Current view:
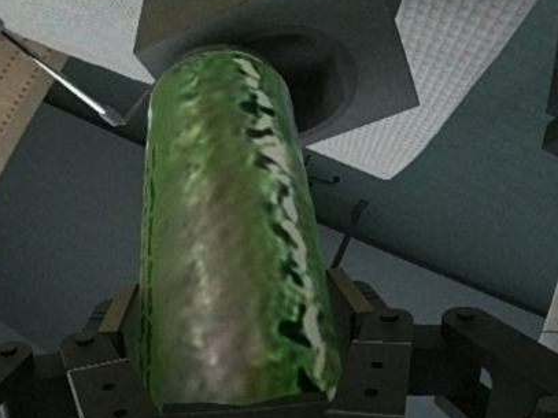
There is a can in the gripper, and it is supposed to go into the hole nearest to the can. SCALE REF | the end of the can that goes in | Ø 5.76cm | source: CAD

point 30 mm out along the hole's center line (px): (289,141)
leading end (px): (218,93)

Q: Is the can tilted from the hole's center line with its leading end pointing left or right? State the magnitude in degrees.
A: left, 2 deg

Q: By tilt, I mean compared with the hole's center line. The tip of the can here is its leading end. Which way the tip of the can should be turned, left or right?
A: It should be turned to the right.
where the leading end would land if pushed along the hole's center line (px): (218,88)
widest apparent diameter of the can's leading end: 124 px
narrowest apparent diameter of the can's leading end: 91 px
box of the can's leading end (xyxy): [156, 43, 280, 135]
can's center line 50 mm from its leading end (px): (225,191)
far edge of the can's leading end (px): (225,135)

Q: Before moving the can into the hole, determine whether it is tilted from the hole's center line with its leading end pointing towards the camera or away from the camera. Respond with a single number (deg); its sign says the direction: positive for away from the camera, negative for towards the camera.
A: -1

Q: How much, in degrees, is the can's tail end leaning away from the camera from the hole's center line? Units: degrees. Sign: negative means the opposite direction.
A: 1

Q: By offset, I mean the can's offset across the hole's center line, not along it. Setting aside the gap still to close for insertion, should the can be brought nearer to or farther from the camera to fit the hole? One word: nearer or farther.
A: farther

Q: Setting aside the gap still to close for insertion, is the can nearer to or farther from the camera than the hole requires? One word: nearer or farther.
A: nearer
